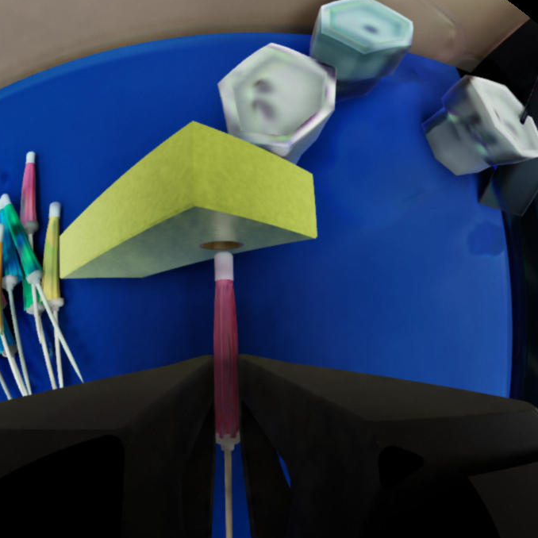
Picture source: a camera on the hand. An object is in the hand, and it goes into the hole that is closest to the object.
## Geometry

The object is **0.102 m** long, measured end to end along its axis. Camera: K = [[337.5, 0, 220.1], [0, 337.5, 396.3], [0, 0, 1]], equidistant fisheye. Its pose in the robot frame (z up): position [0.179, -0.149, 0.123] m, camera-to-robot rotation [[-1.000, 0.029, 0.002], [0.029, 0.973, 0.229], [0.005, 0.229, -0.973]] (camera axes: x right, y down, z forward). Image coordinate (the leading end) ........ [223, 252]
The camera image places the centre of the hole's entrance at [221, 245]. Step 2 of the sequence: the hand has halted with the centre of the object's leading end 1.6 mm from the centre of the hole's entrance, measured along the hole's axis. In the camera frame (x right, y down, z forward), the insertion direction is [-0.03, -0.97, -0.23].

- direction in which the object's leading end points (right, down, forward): [-0.02, -0.99, -0.16]
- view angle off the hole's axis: 78°
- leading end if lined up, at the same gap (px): [221, 251]
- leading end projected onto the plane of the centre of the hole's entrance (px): [223, 246]
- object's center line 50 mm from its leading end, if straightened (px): [228, 427]
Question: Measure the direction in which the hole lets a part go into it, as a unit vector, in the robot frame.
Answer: [0.00, -1.00, 0.00]
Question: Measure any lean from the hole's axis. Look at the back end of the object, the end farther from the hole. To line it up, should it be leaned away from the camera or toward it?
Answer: Away
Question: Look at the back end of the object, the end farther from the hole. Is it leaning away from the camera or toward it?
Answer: Toward it
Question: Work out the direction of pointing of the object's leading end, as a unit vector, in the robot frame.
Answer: [-0.01, -1.00, -0.07]
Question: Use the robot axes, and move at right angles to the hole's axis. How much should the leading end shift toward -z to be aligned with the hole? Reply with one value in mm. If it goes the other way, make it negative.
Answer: -1.6
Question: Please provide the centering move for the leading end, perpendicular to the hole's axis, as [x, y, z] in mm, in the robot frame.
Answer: [0.5, 0.0, 1.6]
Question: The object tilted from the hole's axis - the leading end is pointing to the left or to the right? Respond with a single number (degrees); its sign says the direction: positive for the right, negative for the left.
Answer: 0
